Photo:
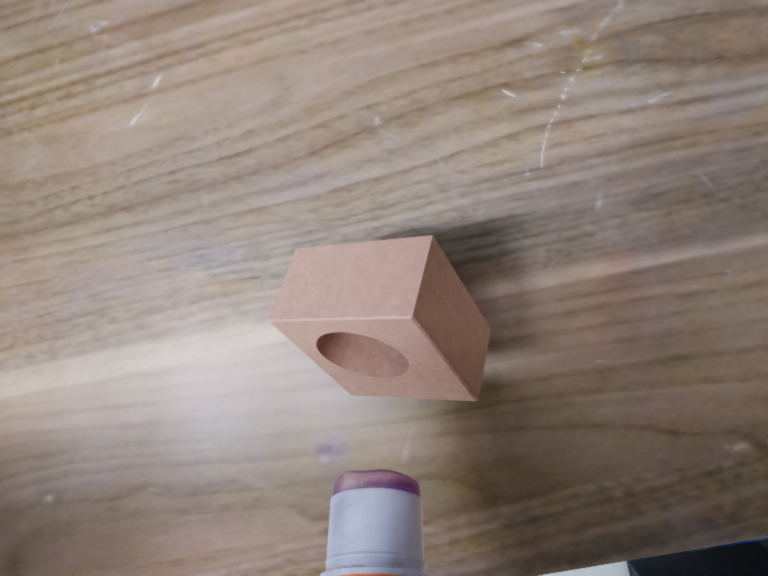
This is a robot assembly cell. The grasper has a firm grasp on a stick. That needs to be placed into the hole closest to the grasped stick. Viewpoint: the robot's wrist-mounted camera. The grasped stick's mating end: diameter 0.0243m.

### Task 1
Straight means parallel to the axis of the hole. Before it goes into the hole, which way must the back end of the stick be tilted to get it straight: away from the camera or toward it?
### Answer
The back end must be tilted 5° away from the camera.
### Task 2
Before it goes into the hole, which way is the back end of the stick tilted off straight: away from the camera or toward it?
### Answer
The back end is tilted 5° toward the camera.
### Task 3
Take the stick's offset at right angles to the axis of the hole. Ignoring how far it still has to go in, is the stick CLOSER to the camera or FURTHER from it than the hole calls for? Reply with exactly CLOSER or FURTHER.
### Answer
FURTHER
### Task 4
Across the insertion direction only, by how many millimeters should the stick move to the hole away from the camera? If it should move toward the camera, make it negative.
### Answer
-7 mm
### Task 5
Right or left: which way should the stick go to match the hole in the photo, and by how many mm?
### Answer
Left, 13 mm
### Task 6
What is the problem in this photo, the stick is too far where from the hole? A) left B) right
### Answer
B
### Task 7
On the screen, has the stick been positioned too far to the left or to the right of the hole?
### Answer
It has been positioned too far to the right.
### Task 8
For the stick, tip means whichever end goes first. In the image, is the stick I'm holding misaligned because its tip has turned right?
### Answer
No
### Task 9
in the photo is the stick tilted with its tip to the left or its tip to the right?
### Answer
left
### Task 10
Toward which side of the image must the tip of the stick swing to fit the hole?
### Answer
Right
